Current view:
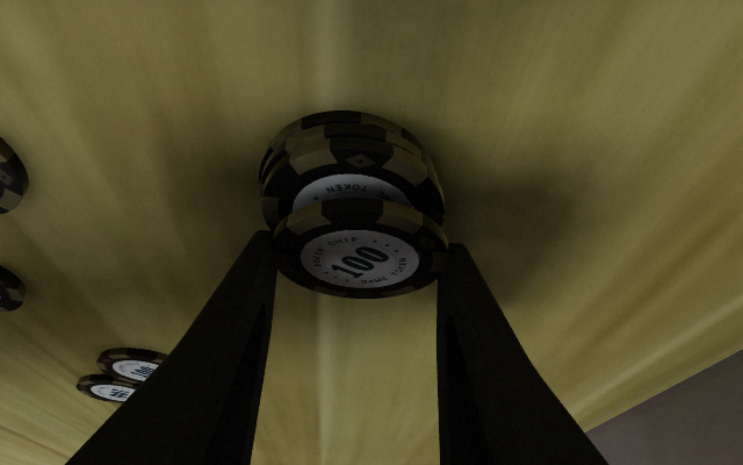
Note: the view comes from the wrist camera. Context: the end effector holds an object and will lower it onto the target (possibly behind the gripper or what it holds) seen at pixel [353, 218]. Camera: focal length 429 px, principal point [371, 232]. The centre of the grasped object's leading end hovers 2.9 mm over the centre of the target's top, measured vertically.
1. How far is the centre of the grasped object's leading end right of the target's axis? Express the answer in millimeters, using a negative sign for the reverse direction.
2.1

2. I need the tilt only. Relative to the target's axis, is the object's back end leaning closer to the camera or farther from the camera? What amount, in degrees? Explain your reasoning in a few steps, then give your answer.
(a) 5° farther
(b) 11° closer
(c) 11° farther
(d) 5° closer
If it were straight, the object would be seen about 54° from end-on
It's seen about 59° from end-on
Its back end leans 59 - 54 = 5° farther from the camera, so its leading end points closer to the camera
Answer: a

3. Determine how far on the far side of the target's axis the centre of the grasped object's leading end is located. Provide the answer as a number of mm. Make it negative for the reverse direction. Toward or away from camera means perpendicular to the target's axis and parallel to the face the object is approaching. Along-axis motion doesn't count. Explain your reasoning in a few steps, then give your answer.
Leading end at [360, 250], target at [353, 218]
Gap along the axis ≈ 2.9 mm
Pushed straight on, it lands at [360, 240]
Its miss has a component of 21.4 px farther from the camera
Scale that way ≈ 2.72 px/mm
Offset = 21.4 / 2.72 = 7.9 mm
Answer: 7.9

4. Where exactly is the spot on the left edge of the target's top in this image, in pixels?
[261, 212]

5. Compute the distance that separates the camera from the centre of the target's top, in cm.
9.5 cm

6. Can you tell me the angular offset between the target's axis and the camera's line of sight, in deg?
50

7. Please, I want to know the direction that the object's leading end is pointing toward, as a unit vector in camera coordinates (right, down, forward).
[0.02, -0.84, 0.54]

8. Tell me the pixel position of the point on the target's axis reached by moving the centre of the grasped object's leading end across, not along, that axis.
[352, 228]
